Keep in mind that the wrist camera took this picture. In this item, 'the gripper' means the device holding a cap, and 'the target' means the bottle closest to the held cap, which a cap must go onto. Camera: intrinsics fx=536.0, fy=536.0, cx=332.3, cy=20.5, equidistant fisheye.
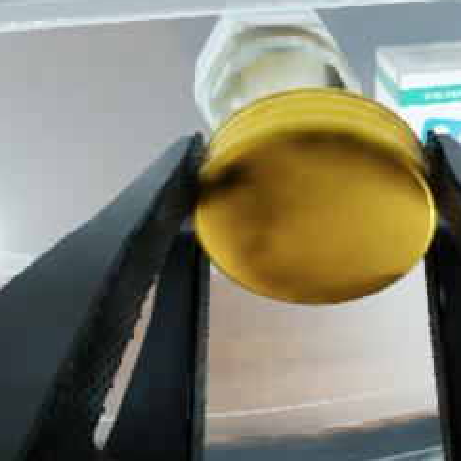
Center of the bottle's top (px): (286, 117)
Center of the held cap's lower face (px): (315, 187)
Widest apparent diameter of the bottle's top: 149 px
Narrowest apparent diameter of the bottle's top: 135 px
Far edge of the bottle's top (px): (309, 178)
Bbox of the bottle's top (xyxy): [211, 44, 359, 182]
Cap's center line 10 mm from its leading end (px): (315, 225)
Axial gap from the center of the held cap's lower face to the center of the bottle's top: 32.8 mm
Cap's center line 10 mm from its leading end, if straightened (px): (326, 218)
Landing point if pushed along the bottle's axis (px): (288, 116)
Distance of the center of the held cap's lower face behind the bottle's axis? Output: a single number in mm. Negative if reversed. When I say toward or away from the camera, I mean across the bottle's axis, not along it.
-0.1
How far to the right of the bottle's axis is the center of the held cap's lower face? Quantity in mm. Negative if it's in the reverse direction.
+0.4
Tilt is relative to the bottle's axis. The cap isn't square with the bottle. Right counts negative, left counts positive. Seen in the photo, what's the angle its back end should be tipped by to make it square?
-13°
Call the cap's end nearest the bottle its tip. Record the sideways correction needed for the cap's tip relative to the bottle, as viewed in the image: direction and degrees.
Left, 13°
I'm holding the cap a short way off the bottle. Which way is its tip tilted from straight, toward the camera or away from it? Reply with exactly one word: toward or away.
toward
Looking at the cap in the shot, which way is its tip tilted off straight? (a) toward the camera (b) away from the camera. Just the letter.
a
